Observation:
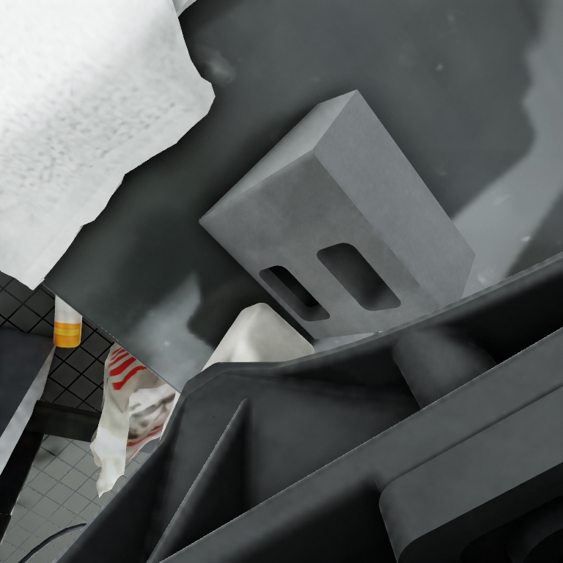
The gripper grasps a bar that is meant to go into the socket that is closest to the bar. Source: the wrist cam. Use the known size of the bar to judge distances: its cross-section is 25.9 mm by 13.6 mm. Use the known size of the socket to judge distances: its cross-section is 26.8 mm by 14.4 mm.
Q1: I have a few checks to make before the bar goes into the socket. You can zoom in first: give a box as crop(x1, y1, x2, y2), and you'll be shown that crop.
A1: crop(240, 220, 410, 390)
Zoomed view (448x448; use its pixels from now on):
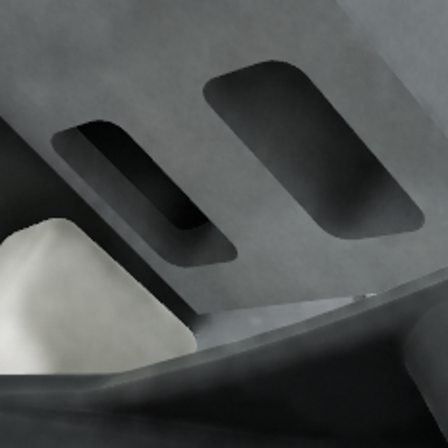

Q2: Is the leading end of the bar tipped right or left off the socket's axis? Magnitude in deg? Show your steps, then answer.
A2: Leading end at (110, 280)
10 mm back along its center line: (72, 345)
If it were straight, that would be at (72, 345)
The difference has a component of 0.1 px right
At about 8.41 px/mm, that's 0.1 / 8.41 = 0.0 mm
Its back end leans asin(0.0 / 10) = 0° that way
Answer: 0°

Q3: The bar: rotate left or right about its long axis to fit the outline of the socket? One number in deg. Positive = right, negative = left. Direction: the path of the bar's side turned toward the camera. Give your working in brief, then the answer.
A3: Across its leading end, its midline runs from (39, 216) to (178, 340)
Matched to the socket, that would run from (43, 215) to (173, 341)
So it's rolled about 5° left
Answer: 5

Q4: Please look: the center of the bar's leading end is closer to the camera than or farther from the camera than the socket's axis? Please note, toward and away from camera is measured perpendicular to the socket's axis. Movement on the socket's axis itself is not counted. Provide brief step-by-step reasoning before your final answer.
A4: Leading end at (110, 280), socket at (143, 197)
Gap along the axis ≈ 11.5 mm
Pushed straight in, it lands at (151, 211)
Its miss has a component of 7.5 px farther from the camera
Scale that way ≈ 3.99 px/mm
Offset = 7.5 / 3.99 = 1.9 mm
Answer: Farther

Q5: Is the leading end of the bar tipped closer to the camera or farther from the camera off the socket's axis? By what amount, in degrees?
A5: 0°

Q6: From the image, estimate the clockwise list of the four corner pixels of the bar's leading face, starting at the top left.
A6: (13, 226), (65, 206), (208, 334), (149, 345)
